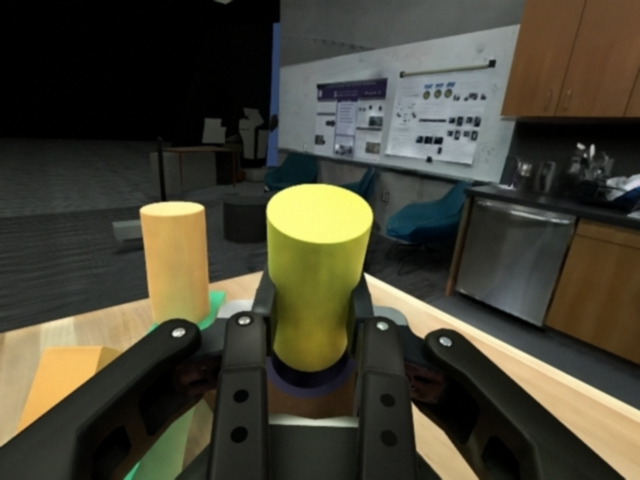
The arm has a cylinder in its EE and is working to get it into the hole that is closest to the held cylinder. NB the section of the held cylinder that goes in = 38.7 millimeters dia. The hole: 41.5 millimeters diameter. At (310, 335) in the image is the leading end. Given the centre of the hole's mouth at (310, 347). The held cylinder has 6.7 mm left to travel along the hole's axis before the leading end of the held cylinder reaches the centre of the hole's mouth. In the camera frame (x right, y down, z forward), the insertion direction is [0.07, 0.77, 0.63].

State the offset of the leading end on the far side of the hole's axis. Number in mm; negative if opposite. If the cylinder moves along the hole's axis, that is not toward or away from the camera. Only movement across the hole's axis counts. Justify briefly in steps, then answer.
Leading end at (310, 335), hole at (310, 347)
Gap along the axis ≈ 6.7 mm
Pushed straight in, it lands at (311, 343)
Its miss has a component of 4.2 px to the far side
Scale that way ≈ 1.72 px/mm
Offset = 4.2 / 1.72 = 2.4 mm
=> 2.4
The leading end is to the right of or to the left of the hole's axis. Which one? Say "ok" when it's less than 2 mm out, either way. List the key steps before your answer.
Leading end at (310, 335), hole at (310, 347)
Gap along the axis ≈ 6.7 mm
Pushed straight in, it lands at (311, 343)
Its miss has a component of 1.6 px right
Scale that way ≈ 1.97 px/mm
Offset = 1.6 / 1.97 = 0.8 mm
=> ok
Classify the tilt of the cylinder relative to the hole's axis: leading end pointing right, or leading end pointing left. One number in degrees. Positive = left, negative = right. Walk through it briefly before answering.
Leading end at (310, 335)
50 mm back along its center line: (316, 262)
If it were straight, that would be at (299, 263)
The difference has a component of 17.5 px right
At about 2.48 px/mm, that's 17.5 / 2.48 = 7.1 mm
Its rear end leans asin(7.1 / 50) = 8° that way, so its leading end points left
=> 8
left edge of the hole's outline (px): (269, 355)
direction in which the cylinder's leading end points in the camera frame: [-0.07, 0.78, 0.62]
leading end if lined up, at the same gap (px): (309, 340)
